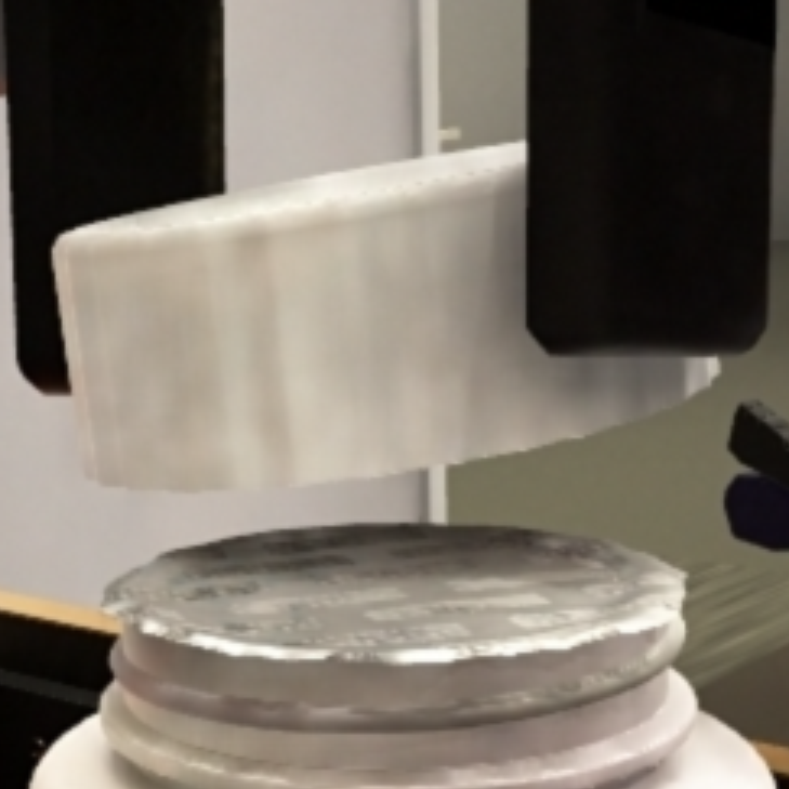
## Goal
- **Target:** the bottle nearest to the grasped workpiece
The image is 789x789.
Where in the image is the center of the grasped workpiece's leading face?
(390, 419)
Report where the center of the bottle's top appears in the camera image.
(390, 576)
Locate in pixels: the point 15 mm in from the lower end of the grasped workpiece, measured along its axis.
(365, 235)
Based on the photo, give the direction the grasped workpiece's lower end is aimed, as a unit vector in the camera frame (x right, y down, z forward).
[0.18, 0.95, 0.25]
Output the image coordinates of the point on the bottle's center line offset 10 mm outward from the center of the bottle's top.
(389, 435)
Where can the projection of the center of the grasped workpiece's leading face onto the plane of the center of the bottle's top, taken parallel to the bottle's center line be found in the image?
(391, 496)
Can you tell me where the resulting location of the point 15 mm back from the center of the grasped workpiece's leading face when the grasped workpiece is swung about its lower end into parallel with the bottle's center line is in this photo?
(388, 232)
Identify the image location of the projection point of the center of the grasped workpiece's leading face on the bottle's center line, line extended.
(389, 486)
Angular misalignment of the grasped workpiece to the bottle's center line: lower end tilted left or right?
Right
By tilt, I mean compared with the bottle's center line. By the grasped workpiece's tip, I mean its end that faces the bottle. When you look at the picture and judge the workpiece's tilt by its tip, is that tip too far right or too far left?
The tip is too far right.
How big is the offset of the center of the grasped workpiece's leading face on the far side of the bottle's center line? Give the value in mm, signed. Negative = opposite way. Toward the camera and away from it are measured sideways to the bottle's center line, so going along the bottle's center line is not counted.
27.3
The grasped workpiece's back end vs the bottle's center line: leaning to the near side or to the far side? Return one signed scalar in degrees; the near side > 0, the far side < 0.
-1.0
